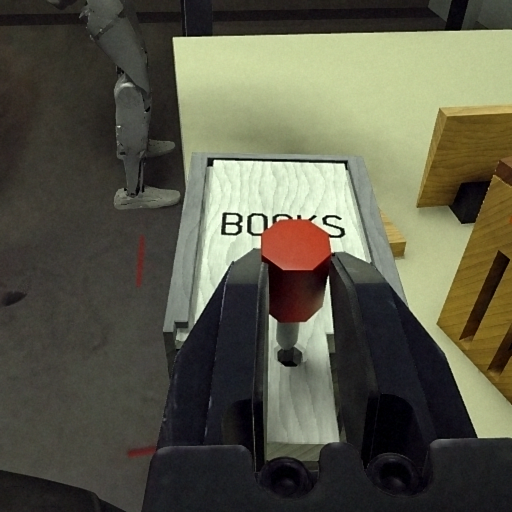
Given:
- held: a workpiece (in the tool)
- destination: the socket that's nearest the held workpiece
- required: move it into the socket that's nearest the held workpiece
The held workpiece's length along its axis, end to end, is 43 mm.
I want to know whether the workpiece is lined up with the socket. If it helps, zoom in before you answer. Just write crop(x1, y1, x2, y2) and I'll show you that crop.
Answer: crop(210, 280, 340, 410)
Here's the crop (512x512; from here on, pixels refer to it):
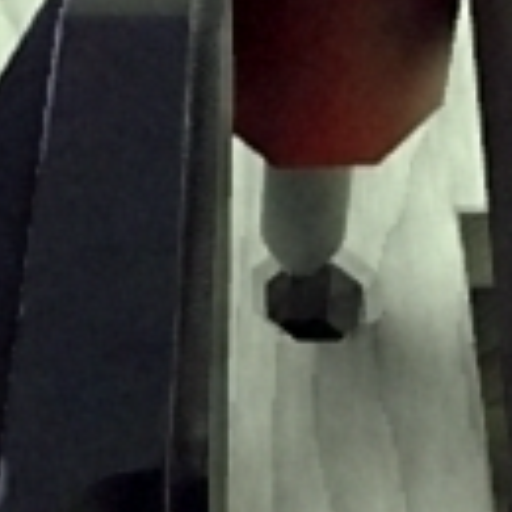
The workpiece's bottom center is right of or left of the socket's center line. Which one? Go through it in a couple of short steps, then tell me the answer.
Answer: Bottom at x=299, y=258, socket at x=315, y=291
Gap along the axis ≈ 3.2 mm
Pushed straight in, it lands at x=296, y=286
Its miss has a component of 19.4 px left
Scale that way ≈ 13.99 px/mm
Offset = 19.4 / 13.99 = 1.4 mm
Answer: left
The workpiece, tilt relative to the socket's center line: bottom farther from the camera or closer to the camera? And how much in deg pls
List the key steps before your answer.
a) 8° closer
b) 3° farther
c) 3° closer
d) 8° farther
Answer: If it were straight, the workpiece would be seen about 39° from end-on
It's seen about 31° from end-on
Its rear end leans 39 - 31 = 8° closer to the camera, so its bottom points farther from the camera
Answer: d
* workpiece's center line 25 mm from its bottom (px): x=319, y=49
